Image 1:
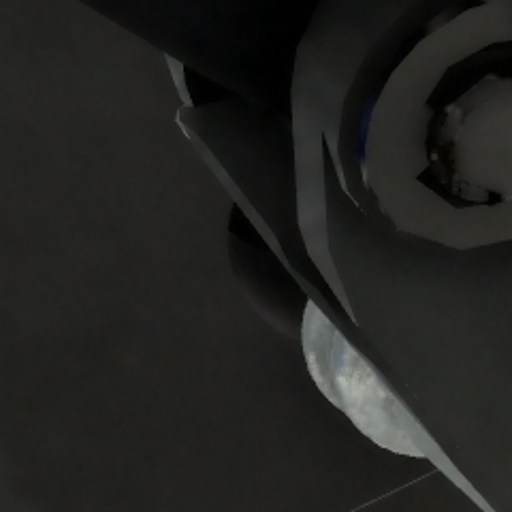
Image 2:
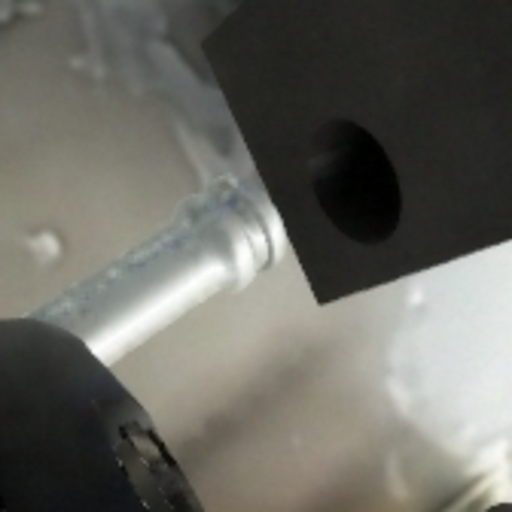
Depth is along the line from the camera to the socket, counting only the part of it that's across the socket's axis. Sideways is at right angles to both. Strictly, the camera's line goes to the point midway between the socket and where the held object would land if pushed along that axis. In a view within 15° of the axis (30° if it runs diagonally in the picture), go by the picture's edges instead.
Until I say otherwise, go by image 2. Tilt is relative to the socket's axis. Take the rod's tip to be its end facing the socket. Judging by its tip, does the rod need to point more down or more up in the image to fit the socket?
down
